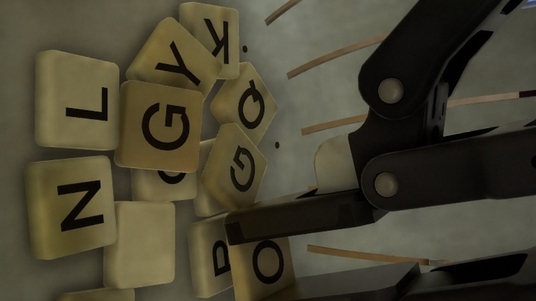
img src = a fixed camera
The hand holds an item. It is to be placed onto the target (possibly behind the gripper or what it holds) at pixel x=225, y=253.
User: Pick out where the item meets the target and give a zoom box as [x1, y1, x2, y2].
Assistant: [160, 131, 330, 301]
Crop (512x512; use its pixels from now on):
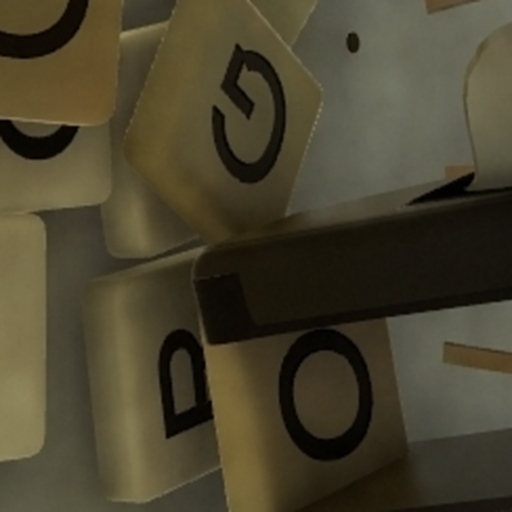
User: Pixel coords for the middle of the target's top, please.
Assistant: (197, 370)
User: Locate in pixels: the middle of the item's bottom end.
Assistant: (288, 395)
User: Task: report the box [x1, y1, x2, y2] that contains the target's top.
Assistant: [118, 242, 269, 509]
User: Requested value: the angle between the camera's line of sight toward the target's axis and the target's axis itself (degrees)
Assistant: 54°
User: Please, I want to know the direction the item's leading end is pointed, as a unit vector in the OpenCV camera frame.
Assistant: [-0.73, 0.19, 0.66]
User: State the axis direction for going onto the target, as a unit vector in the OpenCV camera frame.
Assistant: [-0.84, 0.06, 0.54]
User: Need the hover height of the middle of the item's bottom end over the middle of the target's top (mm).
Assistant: 8 mm
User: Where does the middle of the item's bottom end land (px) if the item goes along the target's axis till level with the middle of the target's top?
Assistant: (211, 392)
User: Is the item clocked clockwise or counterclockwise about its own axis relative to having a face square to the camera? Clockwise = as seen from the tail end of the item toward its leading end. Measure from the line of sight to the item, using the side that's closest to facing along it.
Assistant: counterclockwise
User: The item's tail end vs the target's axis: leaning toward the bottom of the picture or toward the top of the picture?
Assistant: up
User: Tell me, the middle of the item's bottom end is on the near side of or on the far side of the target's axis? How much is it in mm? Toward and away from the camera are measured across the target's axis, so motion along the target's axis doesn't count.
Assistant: far side, 2 mm
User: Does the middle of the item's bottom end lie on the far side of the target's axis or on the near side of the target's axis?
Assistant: far side
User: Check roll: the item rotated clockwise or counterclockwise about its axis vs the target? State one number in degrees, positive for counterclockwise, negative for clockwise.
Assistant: -4
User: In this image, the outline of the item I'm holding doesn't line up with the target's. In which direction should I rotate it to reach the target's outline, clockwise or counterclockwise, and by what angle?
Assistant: Counterclockwise, 4°.
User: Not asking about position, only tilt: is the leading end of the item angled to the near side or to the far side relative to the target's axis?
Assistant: far side
